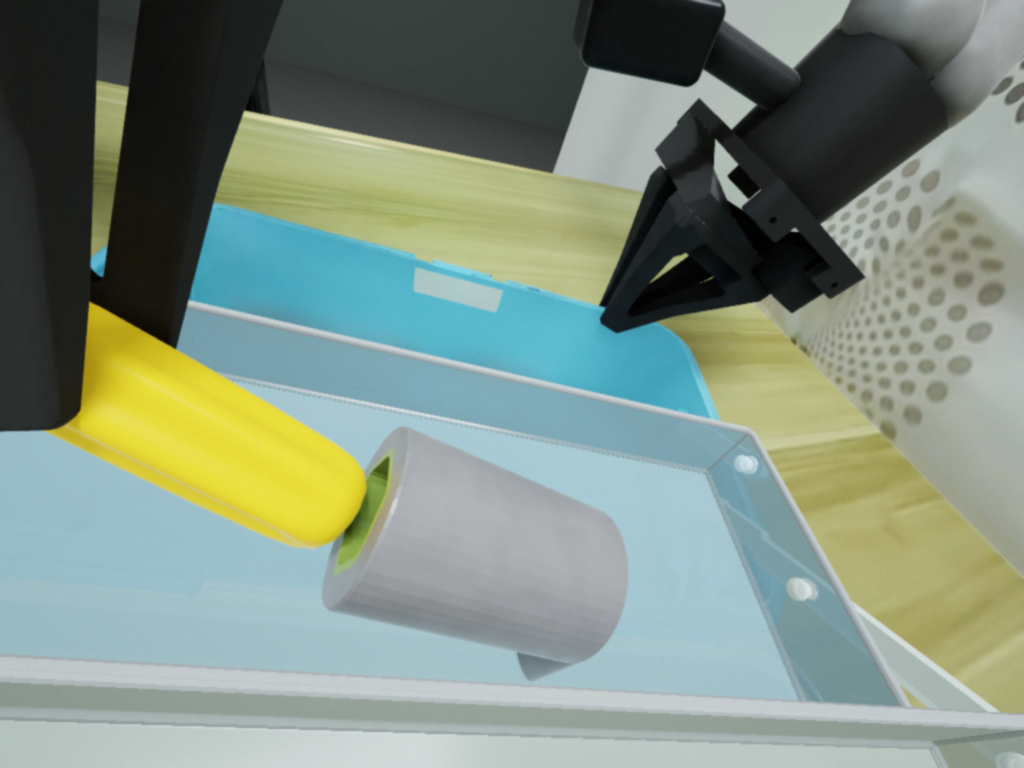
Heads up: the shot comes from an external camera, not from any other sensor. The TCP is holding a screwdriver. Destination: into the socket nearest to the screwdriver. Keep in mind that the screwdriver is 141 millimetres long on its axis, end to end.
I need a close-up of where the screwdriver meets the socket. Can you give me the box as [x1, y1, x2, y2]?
[0, 170, 580, 750]
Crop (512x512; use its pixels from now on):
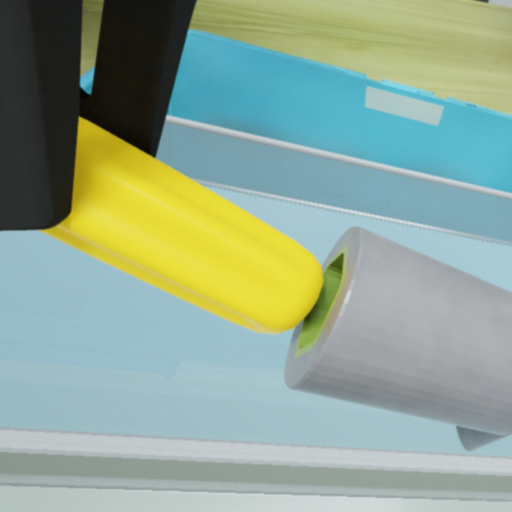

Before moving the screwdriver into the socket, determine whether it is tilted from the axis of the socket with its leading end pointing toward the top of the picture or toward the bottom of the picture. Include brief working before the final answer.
Leading end at x=310, y=304
30 mm back along its center line: x=164, y=226
If it were straight, that would be at x=146, y=251
The difference has a component of 30.3 px toward the top of the picture
At about 6.23 px/mm, that's 30.3 / 6.23 = 4.9 mm
Its tail end leans asin(4.9 / 30) = 9° that way, so its leading end points toward the bottom of the picture
So: Down

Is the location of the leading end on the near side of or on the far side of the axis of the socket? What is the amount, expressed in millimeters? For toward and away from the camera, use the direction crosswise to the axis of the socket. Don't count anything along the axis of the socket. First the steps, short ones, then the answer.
Leading end at x=310, y=304, socket at x=321, y=299
Gap along the axis ≈ 0.8 mm
Pushed straight in, it lands at x=314, y=305
Its miss has a component of 4.5 px to the far side
Scale that way ≈ 1.06 px/mm
Offset = 4.5 / 1.06 = 4.2 mm
So: Far side, 4.2 mm
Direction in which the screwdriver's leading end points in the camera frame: [0.74, 0.58, 0.35]
